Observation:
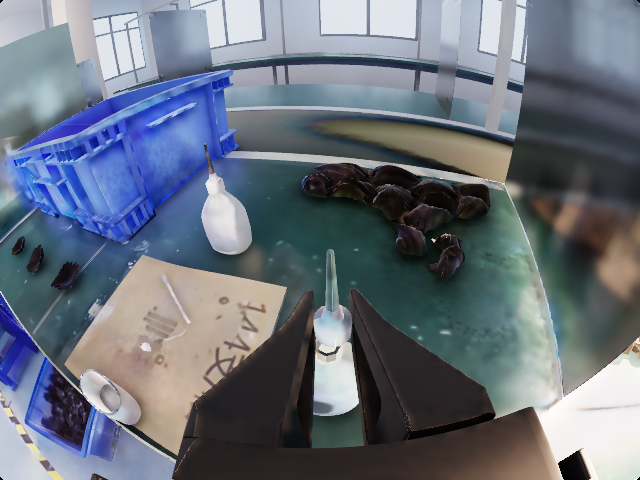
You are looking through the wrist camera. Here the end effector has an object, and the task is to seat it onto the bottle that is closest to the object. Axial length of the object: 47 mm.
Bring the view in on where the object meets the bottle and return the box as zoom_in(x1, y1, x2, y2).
zoom_in(270, 250, 400, 380)
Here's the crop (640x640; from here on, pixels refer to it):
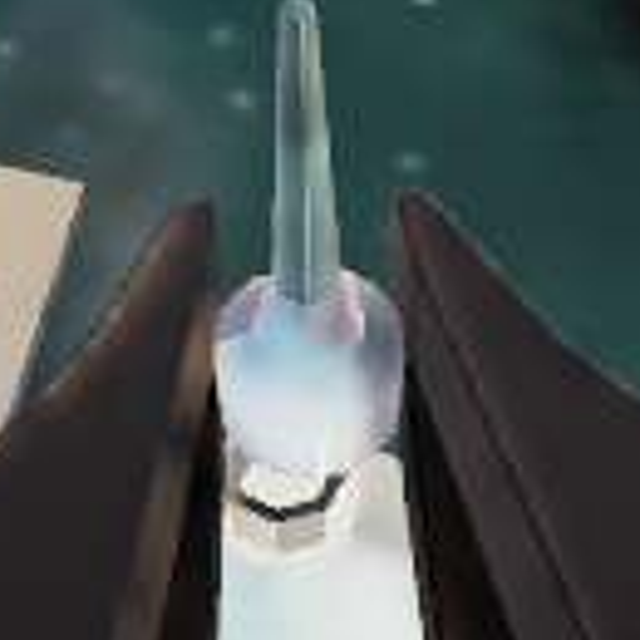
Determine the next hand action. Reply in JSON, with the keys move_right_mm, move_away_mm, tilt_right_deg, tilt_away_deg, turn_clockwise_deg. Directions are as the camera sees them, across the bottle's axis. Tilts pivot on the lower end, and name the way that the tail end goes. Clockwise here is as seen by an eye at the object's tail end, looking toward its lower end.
{"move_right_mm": -2.5, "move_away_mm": -2.6, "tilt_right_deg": 1, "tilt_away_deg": -2, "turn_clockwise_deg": 0}
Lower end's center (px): (310, 400)
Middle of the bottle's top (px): (282, 462)
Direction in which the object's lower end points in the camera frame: [0.05, 0.77, 0.64]
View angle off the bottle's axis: 27°
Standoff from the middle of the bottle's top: 7 mm
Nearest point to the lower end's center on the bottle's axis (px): (281, 426)
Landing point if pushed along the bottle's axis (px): (310, 437)
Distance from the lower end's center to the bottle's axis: 4 mm
